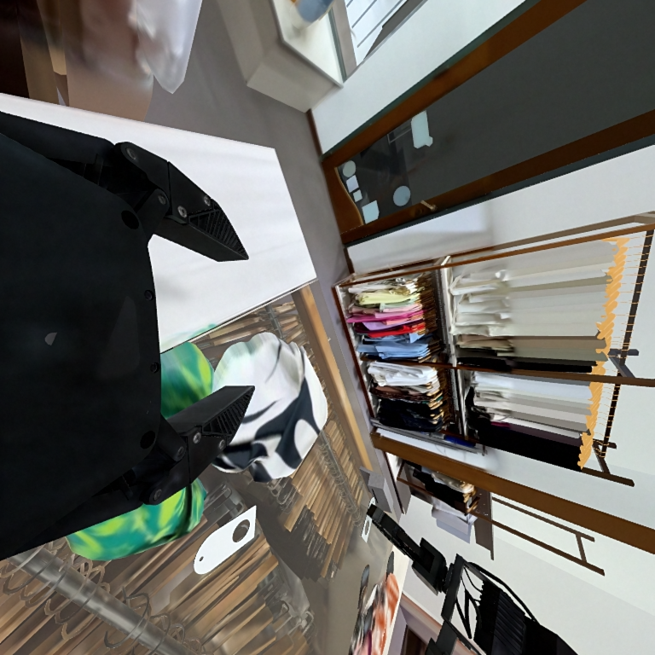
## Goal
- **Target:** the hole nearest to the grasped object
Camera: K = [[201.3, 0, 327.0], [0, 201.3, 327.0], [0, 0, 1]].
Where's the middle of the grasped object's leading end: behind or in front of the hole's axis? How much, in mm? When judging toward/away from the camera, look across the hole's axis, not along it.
Unclear from this view: probably between 11.0 mm in front and 12.0 mm behind. I'd look again from closer, or from another side.
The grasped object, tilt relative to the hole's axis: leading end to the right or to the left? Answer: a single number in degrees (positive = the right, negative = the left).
+4.4
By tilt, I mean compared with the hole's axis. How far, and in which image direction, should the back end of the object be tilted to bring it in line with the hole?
4.4° to the right
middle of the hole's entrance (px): (375, 496)
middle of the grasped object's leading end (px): (374, 497)
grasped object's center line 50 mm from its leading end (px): (368, 520)
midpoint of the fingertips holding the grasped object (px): (370, 511)
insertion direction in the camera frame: [0.38, -0.44, 0.81]
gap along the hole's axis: 2.4 mm
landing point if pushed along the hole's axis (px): (374, 496)
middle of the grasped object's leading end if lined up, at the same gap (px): (374, 497)
